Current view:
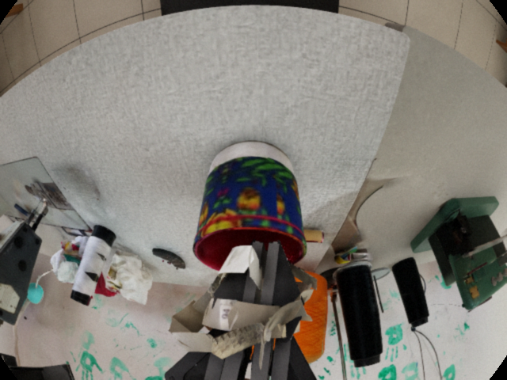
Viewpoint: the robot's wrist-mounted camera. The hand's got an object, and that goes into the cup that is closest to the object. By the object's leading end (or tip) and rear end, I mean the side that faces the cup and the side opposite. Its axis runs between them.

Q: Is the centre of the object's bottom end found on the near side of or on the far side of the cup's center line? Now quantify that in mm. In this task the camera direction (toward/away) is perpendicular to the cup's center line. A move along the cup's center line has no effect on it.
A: 13 mm to the near side

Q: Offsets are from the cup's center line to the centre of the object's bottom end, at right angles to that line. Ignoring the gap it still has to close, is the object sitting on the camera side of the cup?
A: Yes
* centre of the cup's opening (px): [249, 255]
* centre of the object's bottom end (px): [261, 269]
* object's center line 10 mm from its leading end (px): [262, 284]
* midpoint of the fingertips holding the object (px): [267, 253]
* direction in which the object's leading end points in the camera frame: [0.00, -0.77, 0.63]
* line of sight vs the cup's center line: 64°
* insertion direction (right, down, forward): [0.00, -0.72, 0.69]
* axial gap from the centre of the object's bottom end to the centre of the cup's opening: 16 mm
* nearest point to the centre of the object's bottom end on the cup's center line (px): [249, 276]
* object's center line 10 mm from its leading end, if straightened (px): [262, 284]
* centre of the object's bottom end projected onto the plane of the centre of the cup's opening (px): [261, 247]
